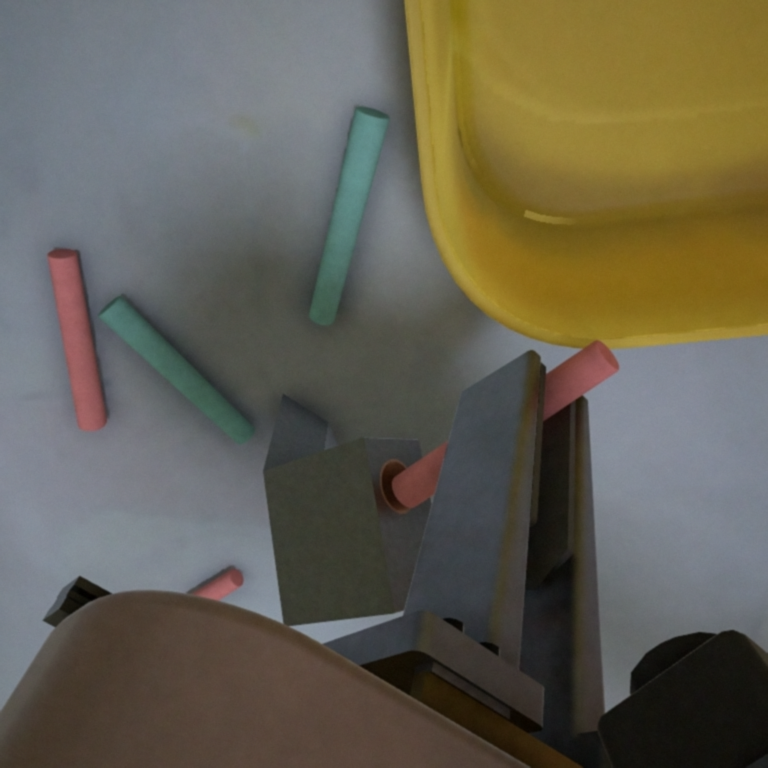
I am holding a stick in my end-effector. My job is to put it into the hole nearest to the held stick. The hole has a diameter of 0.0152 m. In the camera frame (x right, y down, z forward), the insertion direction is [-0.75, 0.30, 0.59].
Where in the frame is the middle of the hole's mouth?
[398, 486]

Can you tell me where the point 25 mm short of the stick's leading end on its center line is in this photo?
[464, 451]

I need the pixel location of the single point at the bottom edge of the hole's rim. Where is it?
[404, 510]

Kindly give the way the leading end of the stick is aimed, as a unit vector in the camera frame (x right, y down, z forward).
[-0.66, 0.54, 0.52]

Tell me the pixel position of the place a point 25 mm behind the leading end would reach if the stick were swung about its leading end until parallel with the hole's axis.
[473, 474]

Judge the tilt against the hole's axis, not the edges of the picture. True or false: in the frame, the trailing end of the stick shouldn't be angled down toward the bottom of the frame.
False

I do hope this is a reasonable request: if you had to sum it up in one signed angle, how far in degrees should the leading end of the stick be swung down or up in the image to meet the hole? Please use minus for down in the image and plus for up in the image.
+15.5°

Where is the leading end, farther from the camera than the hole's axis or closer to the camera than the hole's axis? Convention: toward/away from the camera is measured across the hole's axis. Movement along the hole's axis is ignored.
Closer

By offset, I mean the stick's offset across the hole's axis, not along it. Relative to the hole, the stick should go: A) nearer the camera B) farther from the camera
B

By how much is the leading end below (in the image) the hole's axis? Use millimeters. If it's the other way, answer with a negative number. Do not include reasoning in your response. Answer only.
+2
